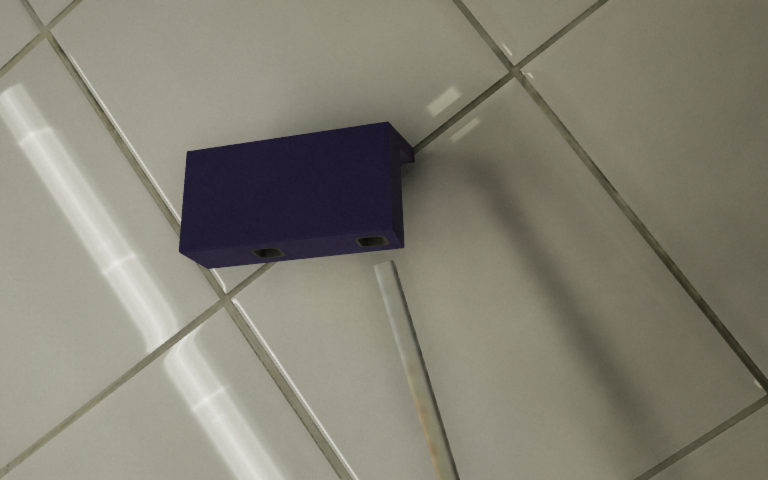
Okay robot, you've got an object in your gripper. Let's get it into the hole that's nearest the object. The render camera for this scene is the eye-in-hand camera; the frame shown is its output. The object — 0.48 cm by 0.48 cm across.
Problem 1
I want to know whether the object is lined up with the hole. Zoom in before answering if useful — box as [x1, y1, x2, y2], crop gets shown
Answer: [280, 210, 450, 380]
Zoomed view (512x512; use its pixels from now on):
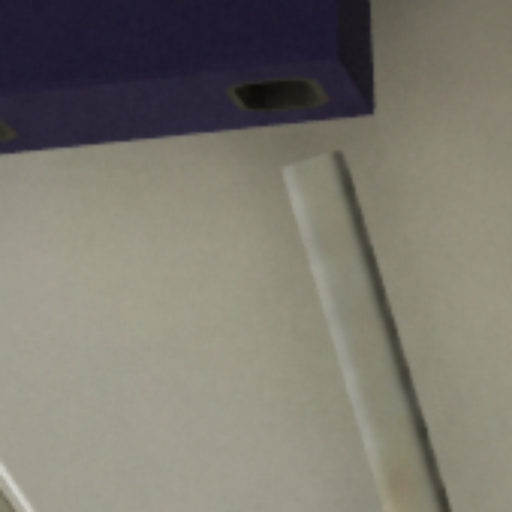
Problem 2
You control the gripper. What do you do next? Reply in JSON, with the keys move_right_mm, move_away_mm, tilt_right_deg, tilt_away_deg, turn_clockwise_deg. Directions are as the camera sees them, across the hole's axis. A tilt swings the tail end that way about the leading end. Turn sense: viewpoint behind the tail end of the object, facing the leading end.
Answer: {"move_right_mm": -2.6, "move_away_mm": -1.8, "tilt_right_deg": -14, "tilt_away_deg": -5, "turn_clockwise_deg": -3}
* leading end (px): (314, 164)
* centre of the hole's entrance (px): (277, 95)
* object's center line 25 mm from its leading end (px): (409, 482)
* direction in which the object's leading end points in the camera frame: [-0.28, -0.93, 0.25]
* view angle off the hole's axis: 71°
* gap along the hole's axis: 5 mm
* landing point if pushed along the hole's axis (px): (311, 101)
